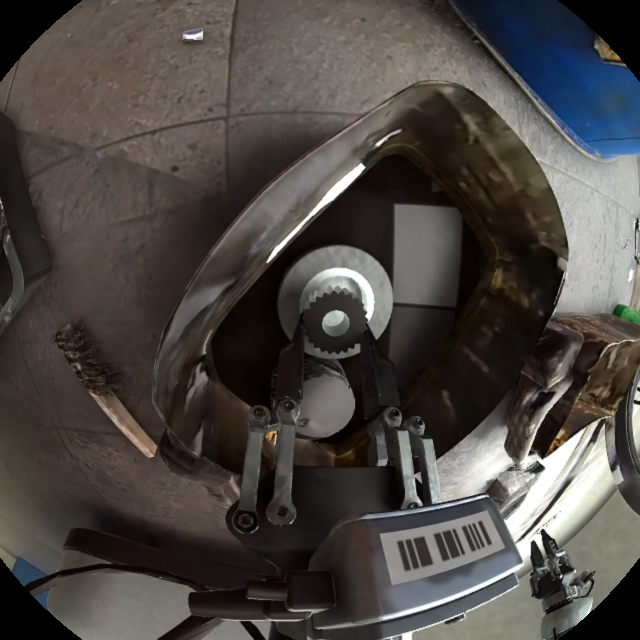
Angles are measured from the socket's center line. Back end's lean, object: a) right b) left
b

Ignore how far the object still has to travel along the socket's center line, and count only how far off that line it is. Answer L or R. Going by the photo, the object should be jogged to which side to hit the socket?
R

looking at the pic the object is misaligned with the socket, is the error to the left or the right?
to the left

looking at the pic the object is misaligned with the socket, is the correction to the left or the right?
to the right

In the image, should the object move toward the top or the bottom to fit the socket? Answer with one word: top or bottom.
top

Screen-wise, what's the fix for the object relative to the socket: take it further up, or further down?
Take it further up on the screen.

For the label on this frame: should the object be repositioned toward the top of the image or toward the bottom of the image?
Top

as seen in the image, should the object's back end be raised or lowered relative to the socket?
it should be lowered.
